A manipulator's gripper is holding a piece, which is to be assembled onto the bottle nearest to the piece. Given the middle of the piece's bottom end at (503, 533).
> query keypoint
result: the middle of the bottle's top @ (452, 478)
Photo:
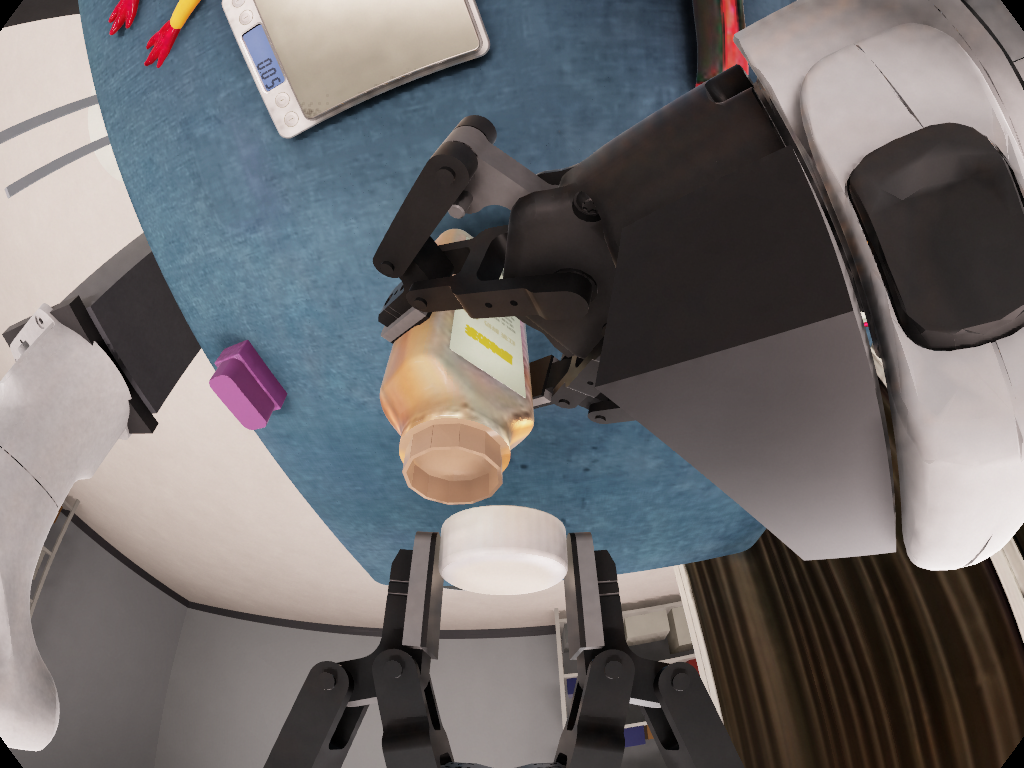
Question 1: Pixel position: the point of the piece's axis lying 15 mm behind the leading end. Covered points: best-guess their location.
(503, 576)

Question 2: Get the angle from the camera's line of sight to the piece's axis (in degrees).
64.6°

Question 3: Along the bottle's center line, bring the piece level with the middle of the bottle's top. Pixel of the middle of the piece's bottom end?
(502, 483)

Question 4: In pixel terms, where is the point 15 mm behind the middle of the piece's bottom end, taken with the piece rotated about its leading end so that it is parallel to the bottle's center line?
(503, 575)

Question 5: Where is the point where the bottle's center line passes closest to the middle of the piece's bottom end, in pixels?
(448, 528)

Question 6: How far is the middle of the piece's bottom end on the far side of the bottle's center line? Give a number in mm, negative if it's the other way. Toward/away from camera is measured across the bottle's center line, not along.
2.2

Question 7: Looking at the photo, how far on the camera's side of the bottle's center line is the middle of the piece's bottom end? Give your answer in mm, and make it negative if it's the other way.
-2.2

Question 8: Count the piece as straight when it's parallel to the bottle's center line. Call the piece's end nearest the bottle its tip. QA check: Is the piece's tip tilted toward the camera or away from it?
The tip is tilted 2.4° toward the camera.

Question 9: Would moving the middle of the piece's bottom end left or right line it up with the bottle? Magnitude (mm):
left, 17.6 mm

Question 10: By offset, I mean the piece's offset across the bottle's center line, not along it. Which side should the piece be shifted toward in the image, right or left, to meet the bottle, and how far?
Left, 17.6 mm
